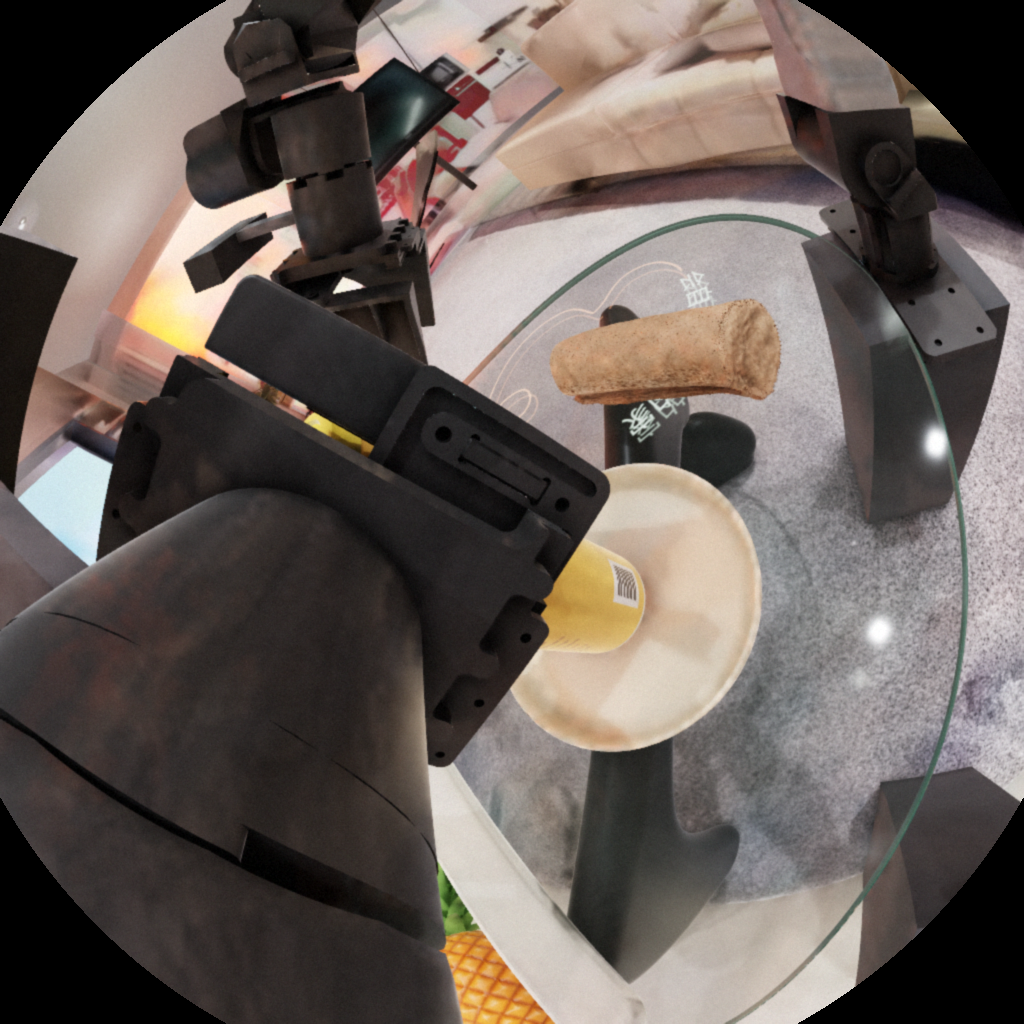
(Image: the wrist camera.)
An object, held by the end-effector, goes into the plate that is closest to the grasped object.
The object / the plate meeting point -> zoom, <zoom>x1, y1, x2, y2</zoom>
<zoom>370, 320, 940, 890</zoom>
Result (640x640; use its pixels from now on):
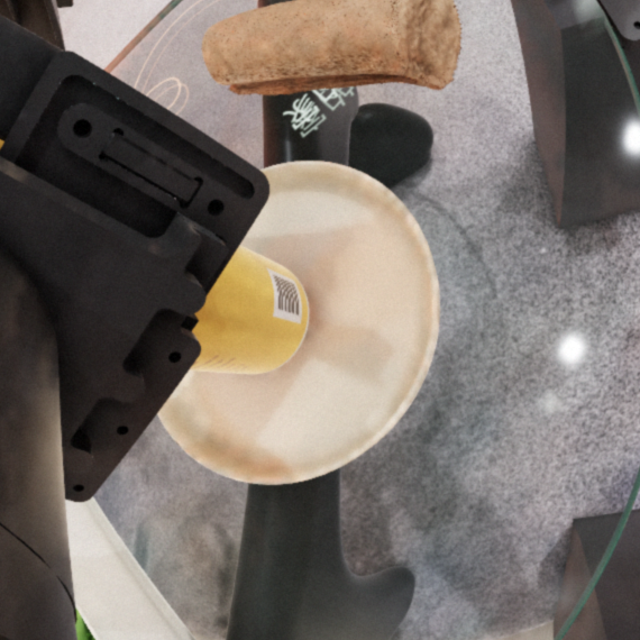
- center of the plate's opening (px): (262, 314)
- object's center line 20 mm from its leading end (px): (239, 312)
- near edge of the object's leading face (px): (305, 333)
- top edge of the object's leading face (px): (274, 263)
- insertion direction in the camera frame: [0.70, 0.35, 0.62]
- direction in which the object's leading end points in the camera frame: [0.66, 0.31, 0.69]
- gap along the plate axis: 4 mm
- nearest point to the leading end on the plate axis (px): (258, 313)
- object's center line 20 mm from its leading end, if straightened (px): (237, 310)
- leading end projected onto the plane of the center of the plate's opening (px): (261, 318)
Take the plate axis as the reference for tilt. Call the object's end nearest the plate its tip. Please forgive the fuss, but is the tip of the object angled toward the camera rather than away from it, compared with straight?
No
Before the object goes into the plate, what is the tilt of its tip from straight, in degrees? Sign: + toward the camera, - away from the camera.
-5°
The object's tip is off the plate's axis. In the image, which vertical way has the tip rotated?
Up
